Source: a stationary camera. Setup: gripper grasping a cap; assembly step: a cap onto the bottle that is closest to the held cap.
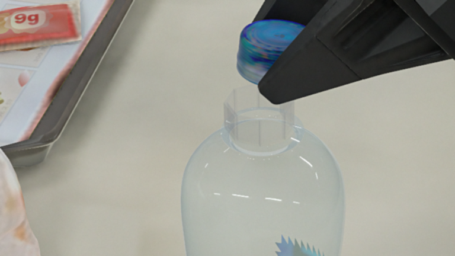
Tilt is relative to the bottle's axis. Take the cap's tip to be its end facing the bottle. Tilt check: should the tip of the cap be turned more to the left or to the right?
right

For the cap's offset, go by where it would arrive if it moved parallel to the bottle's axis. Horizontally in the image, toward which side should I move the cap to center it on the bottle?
The left.

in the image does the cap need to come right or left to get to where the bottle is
left

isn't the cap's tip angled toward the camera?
yes

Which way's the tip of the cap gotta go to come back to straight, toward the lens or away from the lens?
Away

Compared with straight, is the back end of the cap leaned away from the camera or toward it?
Away from the camera

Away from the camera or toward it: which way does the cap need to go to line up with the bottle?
toward

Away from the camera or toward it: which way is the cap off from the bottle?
away
